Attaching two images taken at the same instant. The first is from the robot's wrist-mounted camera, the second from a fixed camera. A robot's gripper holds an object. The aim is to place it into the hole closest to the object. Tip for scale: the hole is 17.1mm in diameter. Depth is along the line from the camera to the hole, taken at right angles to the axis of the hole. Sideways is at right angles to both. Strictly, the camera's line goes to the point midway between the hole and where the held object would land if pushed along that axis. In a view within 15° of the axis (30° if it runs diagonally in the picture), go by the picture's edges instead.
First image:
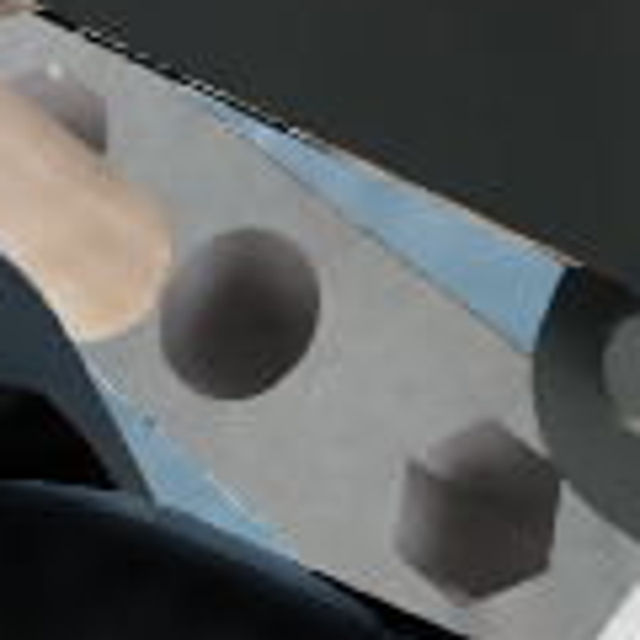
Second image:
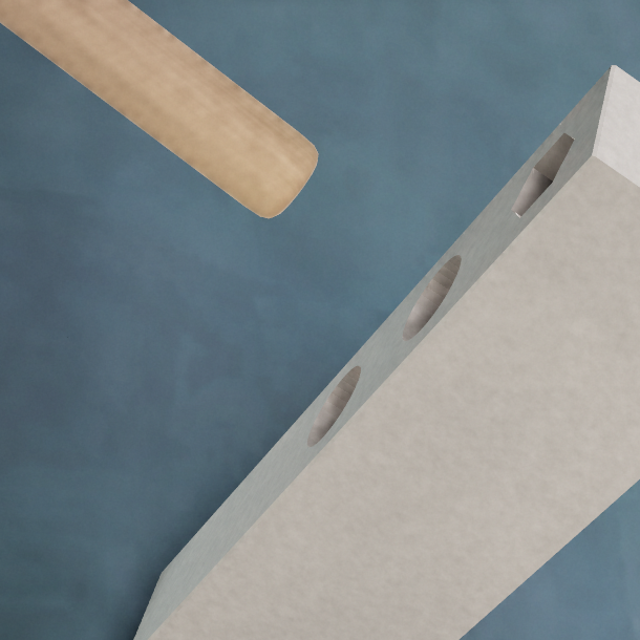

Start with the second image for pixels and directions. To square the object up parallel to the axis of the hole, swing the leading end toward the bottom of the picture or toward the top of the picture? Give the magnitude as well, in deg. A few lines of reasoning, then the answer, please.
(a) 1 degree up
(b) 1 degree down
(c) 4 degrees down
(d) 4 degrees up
Leading end at [296, 188]
30 mm back along its center line: [145, 73]
If it were straight, that would be at [138, 83]
The difference has a component of 12.2 px toward the top of the picture
At about 6.36 px/mm, that's 12.2 / 6.36 = 1.9 mm
Its tail end leans asin(1.9 / 30) = 4° that way, so its leading end points toward the bottom of the picture
Final answer: d
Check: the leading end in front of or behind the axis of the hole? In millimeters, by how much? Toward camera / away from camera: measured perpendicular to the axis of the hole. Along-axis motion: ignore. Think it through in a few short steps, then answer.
The second image: leading end at [296, 188], hole at [431, 297]
The first image: leading end at [102, 265], hole at [238, 312]
Let g be the gap along the axis, d the offset away from the second image's camera, and s the offset downward in the second image
s ≈ -2.9 mm
In the second image it looks 27.9 mm out along the axis: 0.98 g + 0.21 d = 27.9
In the first image it looks 3.2 mm across the axis (down is positive): -0.86 d + 0.51 s = 3.2
Solving: g = 29.6 mm, d = -5.4 mm
Final answer: in front, 5.4 mm
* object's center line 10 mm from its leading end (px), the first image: [49, 229]
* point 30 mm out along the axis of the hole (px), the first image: [80, 206]
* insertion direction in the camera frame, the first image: [0.53, 0.45, 0.71]
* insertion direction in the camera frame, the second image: [0.82, 0.53, 0.22]
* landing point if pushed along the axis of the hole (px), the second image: [446, 287]
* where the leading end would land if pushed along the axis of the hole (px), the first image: [259, 367]
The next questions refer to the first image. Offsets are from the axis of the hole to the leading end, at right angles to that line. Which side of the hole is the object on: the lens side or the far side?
the lens side
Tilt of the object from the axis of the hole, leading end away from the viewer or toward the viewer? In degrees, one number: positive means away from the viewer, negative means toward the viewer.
+4
